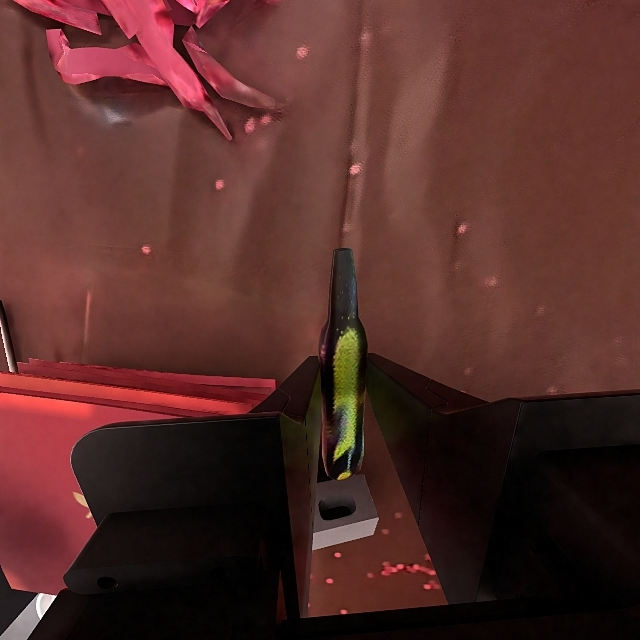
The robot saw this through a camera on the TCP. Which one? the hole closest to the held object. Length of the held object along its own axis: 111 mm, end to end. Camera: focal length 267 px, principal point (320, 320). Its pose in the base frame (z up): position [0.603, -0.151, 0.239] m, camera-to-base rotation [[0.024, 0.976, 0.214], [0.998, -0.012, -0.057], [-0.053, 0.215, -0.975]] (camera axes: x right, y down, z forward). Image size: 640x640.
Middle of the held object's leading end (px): (342, 474)
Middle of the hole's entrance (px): (337, 506)
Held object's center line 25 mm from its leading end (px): (343, 439)
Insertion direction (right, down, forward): [-0.04, 0.85, 0.53]
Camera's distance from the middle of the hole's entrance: 18.5 cm
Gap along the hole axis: 33.6 mm
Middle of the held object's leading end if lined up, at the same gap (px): (341, 474)
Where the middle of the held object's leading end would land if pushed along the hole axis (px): (338, 506)
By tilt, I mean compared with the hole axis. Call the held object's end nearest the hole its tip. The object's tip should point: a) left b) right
a
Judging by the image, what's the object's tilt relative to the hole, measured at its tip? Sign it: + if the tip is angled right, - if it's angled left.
5°
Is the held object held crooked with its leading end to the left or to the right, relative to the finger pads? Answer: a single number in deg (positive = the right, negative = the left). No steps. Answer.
0
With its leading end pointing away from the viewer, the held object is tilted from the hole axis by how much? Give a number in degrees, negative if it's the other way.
-5
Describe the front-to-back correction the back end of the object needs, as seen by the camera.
Leaning toward the camera
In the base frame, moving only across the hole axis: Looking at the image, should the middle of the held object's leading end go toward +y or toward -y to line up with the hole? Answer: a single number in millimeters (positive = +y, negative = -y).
-0.5
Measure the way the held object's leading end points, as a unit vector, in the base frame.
[0.97, 0.00, -0.23]
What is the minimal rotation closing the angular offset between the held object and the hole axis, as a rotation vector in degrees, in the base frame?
[-1, 6, -4]
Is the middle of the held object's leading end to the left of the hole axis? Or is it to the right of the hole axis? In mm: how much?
0.5 mm right
